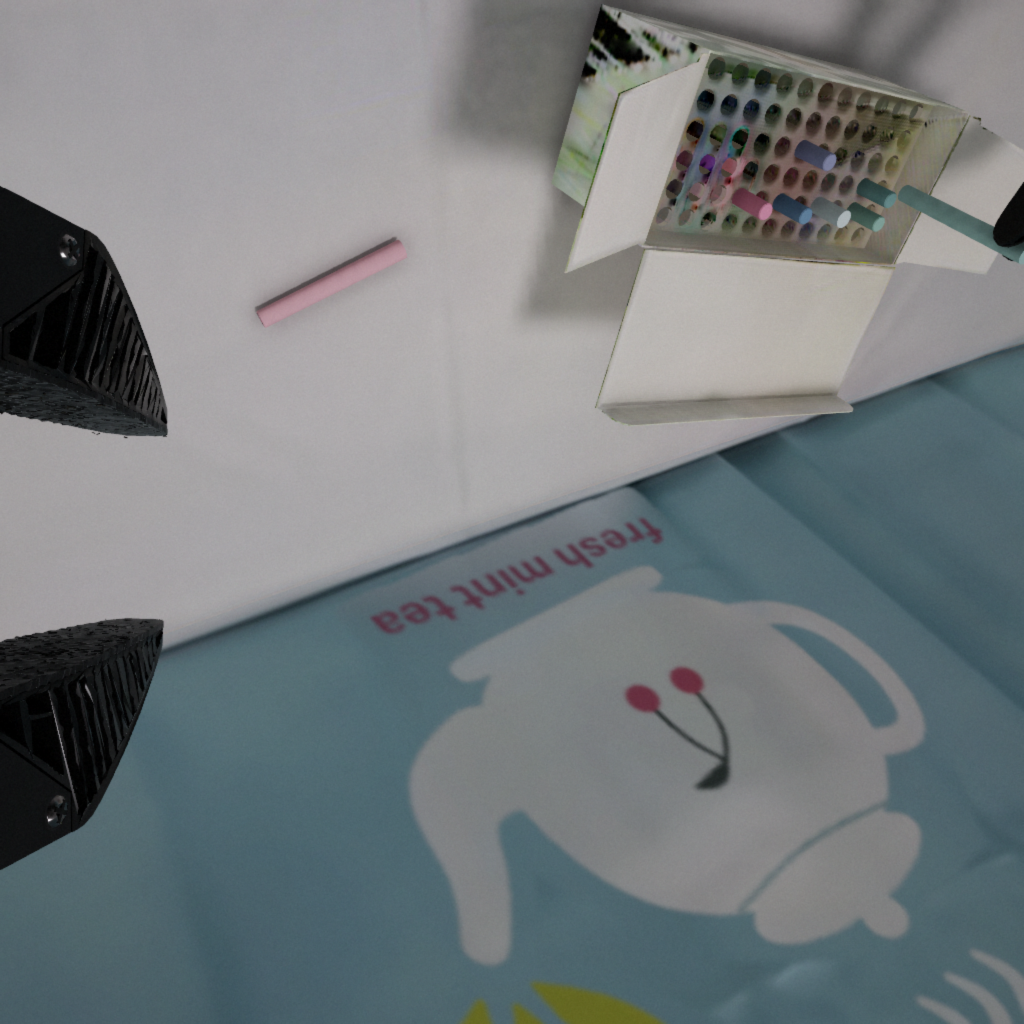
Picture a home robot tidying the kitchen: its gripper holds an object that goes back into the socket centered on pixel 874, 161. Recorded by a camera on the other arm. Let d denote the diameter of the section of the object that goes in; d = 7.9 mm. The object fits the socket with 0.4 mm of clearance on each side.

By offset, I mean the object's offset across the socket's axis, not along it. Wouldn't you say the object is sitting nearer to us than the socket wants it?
Yes
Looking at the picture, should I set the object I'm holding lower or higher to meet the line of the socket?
higher
